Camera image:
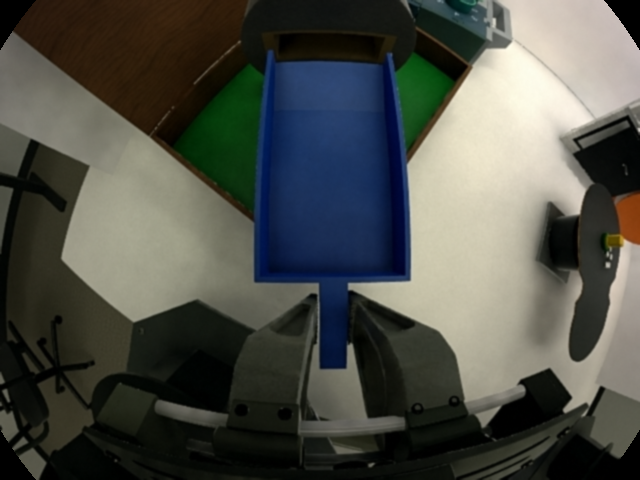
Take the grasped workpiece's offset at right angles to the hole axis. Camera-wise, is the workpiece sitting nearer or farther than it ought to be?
nearer
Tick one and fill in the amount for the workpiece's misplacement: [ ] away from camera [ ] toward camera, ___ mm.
Toward camera, 12.3 mm
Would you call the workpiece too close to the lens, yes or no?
Yes
